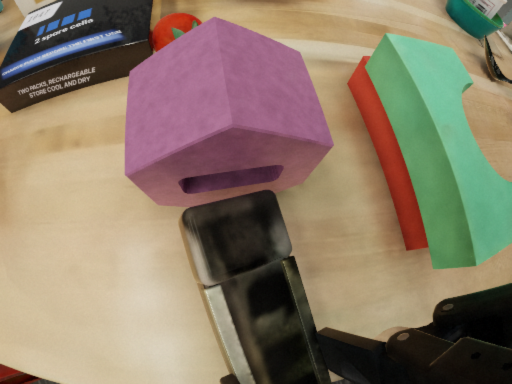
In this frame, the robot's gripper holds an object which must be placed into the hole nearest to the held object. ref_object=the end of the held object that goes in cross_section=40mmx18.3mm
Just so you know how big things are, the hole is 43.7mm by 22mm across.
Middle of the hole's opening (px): [231, 180]
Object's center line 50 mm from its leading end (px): [262, 318]
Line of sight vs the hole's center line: 71°
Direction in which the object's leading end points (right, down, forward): [-0.30, -0.94, 0.16]
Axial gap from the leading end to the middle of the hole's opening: 9.4 mm
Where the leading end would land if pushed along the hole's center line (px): [222, 178]
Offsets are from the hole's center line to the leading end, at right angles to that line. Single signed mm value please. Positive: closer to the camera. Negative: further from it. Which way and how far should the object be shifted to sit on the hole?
-4.0
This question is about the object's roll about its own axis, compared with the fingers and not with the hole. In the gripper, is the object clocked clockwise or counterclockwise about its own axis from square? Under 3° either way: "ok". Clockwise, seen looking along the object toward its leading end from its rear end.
Clockwise
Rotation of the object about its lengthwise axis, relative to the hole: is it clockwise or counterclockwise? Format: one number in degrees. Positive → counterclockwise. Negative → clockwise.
-20
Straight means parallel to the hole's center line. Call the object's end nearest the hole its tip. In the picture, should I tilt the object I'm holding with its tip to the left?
No
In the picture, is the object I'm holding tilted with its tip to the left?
Yes
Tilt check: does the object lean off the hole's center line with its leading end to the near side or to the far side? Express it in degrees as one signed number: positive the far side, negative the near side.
-5
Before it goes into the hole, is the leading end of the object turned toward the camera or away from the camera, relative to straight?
toward
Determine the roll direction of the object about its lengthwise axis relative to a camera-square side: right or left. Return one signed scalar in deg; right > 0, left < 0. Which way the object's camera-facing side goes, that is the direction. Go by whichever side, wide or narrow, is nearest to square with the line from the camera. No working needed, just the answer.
22
